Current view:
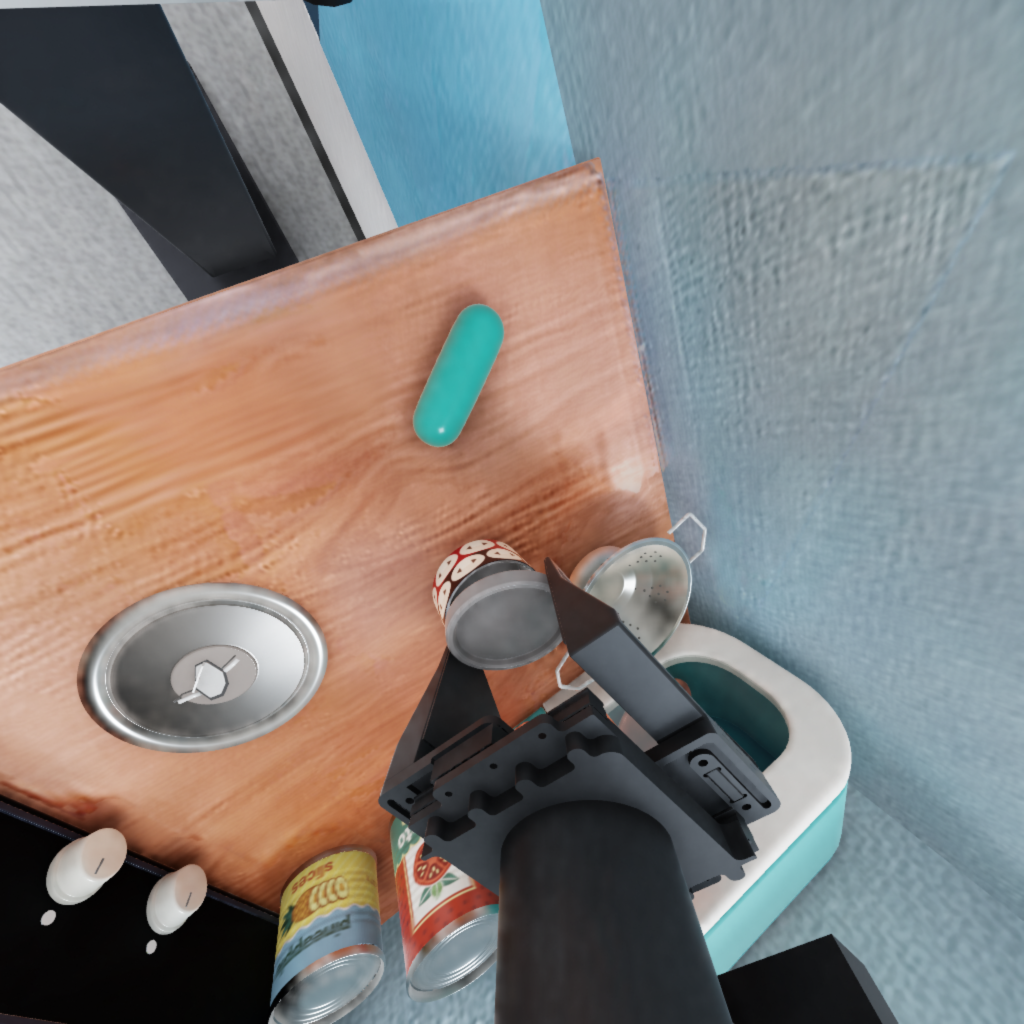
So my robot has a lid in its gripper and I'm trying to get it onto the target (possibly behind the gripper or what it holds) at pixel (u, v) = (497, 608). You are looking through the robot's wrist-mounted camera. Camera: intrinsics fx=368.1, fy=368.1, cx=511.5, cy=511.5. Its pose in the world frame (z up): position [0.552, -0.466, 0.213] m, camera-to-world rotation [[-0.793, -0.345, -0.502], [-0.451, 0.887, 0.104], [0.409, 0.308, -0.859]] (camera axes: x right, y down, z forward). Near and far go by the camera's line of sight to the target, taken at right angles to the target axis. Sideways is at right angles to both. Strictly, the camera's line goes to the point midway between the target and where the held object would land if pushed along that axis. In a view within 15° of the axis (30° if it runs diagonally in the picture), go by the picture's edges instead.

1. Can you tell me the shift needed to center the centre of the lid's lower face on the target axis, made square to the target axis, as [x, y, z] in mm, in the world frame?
[-4.8, 5.7, 0.0]

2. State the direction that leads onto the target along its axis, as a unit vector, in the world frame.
[0.00, 0.00, -1.00]

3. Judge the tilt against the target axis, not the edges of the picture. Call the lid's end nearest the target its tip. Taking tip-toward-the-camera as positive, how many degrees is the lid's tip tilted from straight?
7 degrees

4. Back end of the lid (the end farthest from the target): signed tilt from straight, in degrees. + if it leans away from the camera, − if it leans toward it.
7°

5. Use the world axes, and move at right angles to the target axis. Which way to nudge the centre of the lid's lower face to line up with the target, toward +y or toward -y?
+y

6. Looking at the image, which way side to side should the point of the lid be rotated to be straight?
Left

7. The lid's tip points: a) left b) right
b

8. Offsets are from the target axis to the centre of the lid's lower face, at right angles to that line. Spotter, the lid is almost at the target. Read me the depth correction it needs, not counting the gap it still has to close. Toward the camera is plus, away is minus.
-7.1 mm

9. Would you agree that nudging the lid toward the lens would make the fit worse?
Yes

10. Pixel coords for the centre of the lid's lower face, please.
(508, 616)

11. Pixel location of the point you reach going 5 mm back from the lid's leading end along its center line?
(510, 624)

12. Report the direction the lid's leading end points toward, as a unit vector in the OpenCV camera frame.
[-0.21, -0.54, 0.81]

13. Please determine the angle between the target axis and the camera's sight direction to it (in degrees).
40

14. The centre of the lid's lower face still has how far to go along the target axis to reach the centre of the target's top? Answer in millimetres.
19.3 mm

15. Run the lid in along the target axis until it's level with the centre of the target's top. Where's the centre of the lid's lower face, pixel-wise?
(494, 598)
